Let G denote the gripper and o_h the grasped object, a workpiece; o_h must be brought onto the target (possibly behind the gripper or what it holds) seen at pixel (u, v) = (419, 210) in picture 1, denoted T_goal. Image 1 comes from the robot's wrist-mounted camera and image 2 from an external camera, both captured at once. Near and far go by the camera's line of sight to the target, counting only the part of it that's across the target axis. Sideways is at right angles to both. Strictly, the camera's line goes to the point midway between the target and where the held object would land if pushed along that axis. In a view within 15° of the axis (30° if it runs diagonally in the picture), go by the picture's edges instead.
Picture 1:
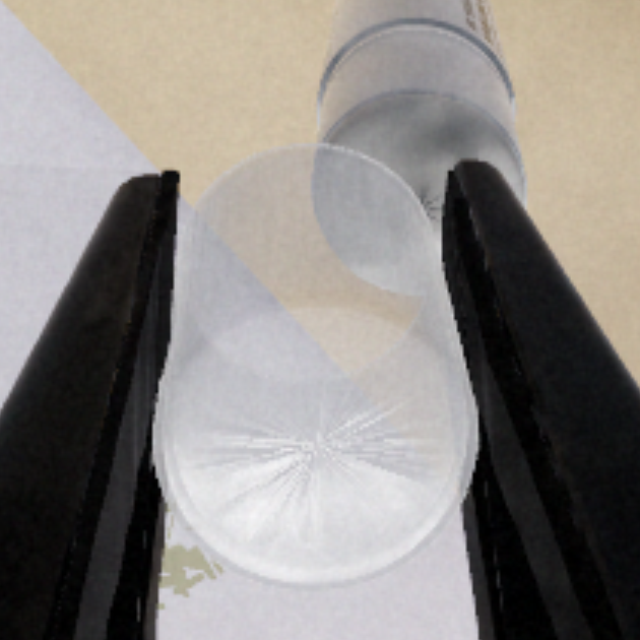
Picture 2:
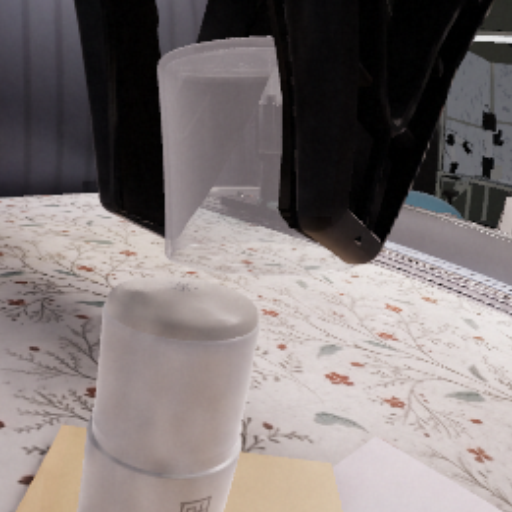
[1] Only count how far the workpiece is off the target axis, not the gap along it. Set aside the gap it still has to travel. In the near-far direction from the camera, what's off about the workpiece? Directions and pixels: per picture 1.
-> It's too far from the camera.

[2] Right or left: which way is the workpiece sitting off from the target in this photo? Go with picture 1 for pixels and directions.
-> left

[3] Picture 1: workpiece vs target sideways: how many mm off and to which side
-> 11.0 mm, left

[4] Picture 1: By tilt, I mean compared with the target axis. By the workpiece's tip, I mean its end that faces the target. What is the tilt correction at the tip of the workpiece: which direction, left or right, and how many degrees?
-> Right, 6.5°

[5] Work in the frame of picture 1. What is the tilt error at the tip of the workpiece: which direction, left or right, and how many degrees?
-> Left, 6.5°
